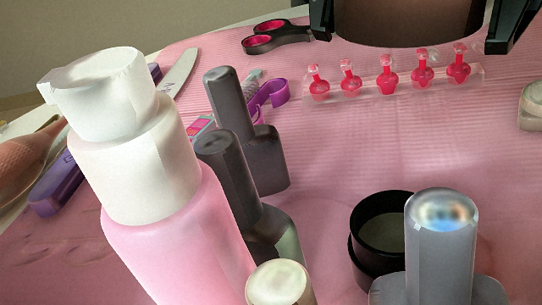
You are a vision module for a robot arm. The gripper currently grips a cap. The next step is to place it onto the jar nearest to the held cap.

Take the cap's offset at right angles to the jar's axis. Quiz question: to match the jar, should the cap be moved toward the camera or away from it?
Toward it

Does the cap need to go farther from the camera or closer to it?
Closer to the camera, by 2.4 mm.

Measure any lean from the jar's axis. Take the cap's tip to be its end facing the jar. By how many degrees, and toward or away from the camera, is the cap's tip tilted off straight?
5 degrees, toward the camera.

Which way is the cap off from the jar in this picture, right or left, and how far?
Right, 6.7 mm

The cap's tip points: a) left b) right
a
